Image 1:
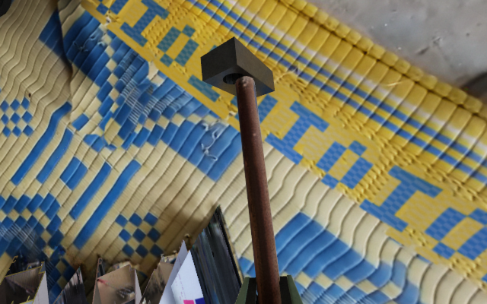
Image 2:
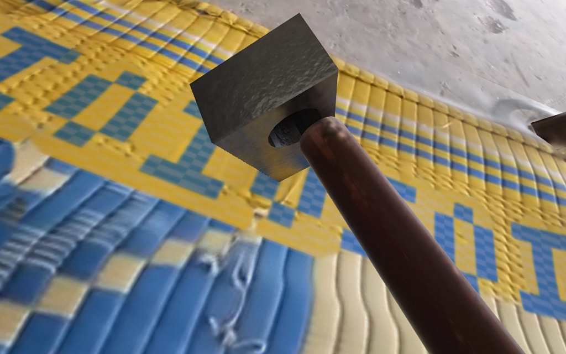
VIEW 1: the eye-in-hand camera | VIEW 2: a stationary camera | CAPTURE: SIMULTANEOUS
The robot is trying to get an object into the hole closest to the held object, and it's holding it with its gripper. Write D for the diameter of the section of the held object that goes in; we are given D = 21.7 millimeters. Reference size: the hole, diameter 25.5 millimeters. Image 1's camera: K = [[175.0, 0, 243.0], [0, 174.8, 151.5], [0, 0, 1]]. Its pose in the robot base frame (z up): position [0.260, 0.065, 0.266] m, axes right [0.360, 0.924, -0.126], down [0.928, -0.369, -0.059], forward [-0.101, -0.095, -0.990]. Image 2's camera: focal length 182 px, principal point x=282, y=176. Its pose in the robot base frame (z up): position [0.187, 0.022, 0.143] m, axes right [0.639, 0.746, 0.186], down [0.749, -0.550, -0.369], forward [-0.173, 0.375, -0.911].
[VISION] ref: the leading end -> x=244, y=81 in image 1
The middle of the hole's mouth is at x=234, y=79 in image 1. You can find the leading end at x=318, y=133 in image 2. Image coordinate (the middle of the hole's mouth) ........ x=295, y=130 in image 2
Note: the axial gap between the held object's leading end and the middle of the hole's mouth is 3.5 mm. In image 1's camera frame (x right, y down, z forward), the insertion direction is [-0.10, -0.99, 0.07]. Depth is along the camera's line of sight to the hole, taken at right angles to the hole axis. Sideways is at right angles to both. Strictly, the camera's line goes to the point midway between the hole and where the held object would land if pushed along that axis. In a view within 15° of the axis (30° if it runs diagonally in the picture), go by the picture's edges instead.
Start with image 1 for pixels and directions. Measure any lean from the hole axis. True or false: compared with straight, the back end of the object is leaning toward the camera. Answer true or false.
true
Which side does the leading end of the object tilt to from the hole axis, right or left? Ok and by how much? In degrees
0.6° left
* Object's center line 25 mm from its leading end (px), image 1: x=247, y=102
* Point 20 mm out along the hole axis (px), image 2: x=316, y=169
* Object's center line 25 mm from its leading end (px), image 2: x=349, y=177
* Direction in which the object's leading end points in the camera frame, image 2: [-0.45, -0.82, 0.35]
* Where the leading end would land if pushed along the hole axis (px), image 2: x=314, y=127
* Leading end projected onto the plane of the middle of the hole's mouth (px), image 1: x=244, y=78
